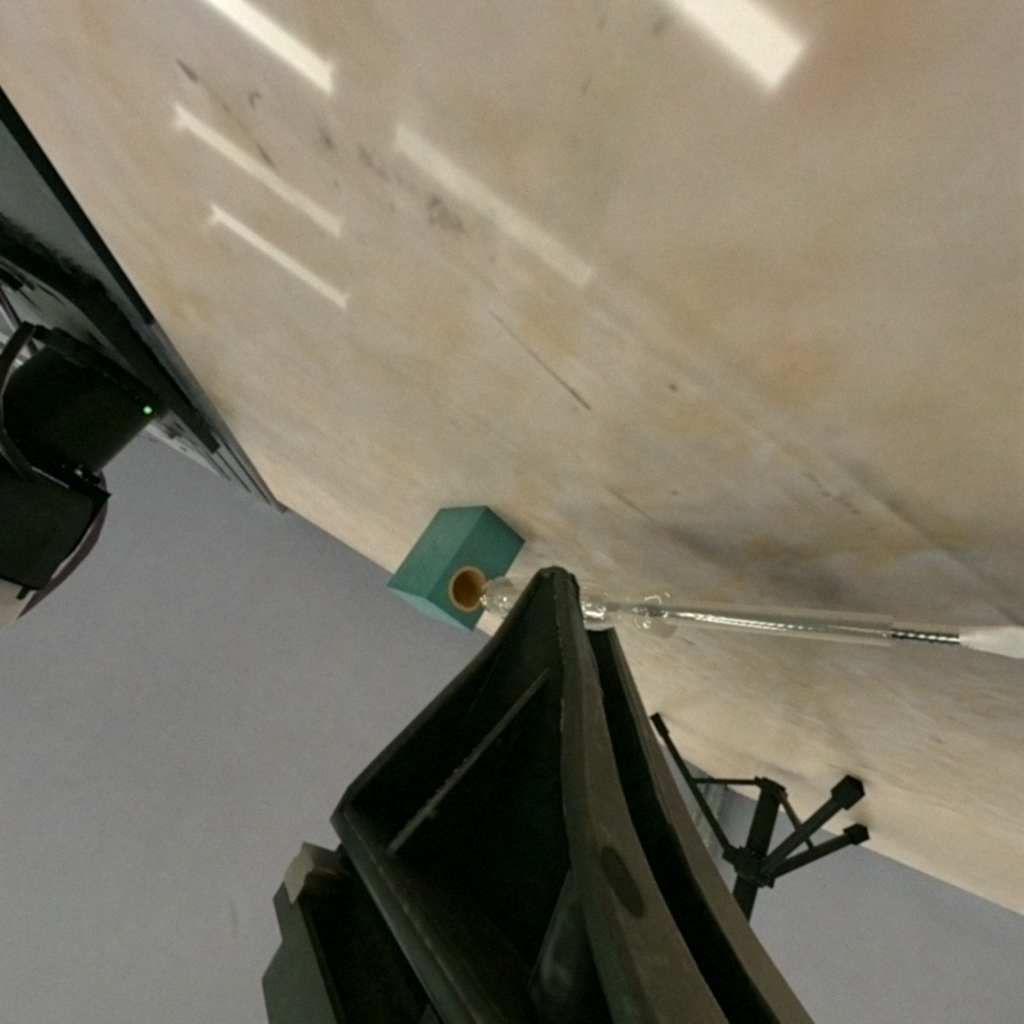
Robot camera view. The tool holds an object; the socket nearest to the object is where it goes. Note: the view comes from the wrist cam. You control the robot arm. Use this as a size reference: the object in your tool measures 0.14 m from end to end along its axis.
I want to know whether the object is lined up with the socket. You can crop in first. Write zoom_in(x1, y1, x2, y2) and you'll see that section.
zoom_in(400, 500, 530, 630)
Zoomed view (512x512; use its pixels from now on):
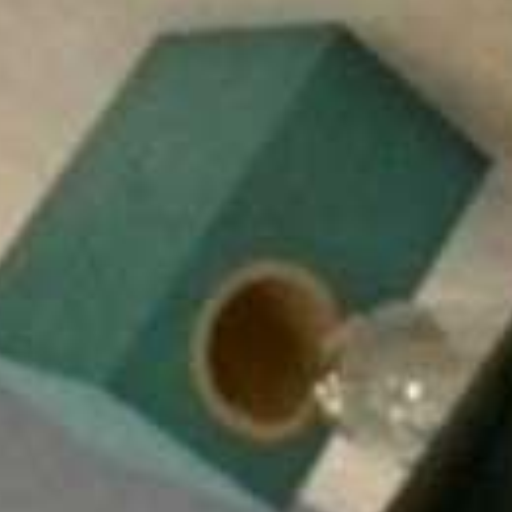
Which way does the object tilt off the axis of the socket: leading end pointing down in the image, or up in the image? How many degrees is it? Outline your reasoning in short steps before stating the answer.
Leading end at (363, 377)
10 mm back along its center line: (426, 383)
If it were straight, that would be at (423, 391)
The difference has a component of 9.0 px up in the image
At about 11.19 px/mm, that's 9.0 / 11.19 = 0.8 mm
Its rear end leans asin(0.8 / 10) = 5° that way, so its leading end points down in the image
=> 5° down
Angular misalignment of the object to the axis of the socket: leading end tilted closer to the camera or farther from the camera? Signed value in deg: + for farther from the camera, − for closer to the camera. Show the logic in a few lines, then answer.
If it were straight, the object would be seen about 34° from end-on
It's seen about 35° from end-on
Its rear end leans 35 - 34 = 1° farther from the camera, so its leading end points closer to the camera
=> -1
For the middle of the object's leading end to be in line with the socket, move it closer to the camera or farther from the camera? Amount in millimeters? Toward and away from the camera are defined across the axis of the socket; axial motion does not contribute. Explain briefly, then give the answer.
Leading end at (363, 377), socket at (269, 351)
Gap along the axis ≈ 28.9 mm
Pushed straight in, it lands at (219, 343)
Its miss has a component of 50.4 px closer to the camera
Scale that way ≈ 7.92 px/mm
Offset = 50.4 / 7.92 = 6.4 mm
=> 6.4 mm farther
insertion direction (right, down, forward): [-0.58, 0.02, 0.82]
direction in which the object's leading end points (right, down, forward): [-0.61, 0.10, 0.79]
